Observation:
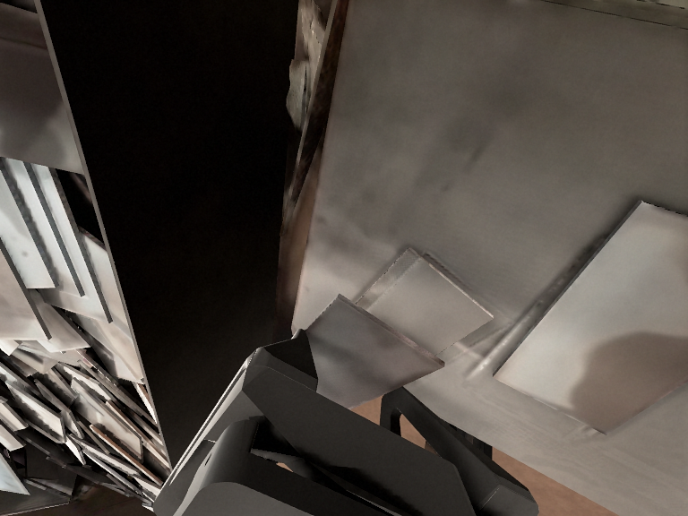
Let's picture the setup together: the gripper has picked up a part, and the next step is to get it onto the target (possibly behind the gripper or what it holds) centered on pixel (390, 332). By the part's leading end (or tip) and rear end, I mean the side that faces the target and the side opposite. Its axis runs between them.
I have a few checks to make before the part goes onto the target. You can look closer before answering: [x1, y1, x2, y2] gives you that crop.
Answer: [230, 116, 630, 516]
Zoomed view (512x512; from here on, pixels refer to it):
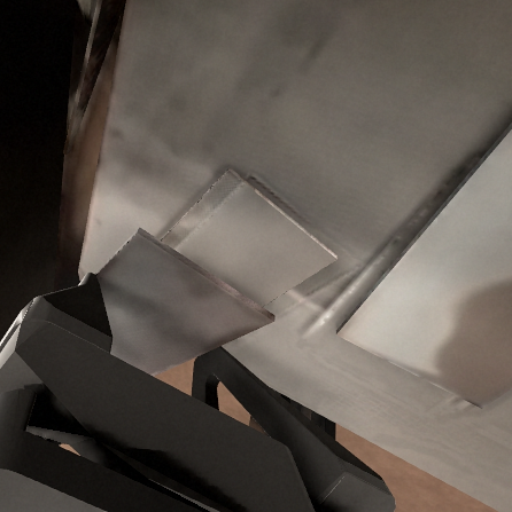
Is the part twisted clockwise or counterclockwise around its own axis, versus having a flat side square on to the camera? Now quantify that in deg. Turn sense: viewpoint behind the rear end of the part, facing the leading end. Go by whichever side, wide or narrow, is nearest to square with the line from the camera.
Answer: clockwise, 19°
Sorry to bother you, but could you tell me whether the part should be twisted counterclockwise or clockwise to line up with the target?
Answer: Counterclockwise
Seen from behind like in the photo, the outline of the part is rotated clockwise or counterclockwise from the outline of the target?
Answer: clockwise
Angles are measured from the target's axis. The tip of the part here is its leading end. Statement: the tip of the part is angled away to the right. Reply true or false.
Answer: false
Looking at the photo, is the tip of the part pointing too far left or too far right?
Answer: It's pointing too far left.
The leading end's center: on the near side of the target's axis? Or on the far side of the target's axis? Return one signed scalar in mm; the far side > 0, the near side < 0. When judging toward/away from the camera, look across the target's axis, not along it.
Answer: +7.8
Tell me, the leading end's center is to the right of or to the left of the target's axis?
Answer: left
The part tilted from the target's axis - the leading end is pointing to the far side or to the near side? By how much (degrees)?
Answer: near side, 8°
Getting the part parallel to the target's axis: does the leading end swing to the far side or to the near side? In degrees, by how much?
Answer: far side, 8°
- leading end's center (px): (135, 323)
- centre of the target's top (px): (205, 277)
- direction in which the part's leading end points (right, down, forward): [0.30, -0.60, 0.74]
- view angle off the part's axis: 62°
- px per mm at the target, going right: 2.0
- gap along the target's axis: 40.8 mm
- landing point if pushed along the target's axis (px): (168, 268)
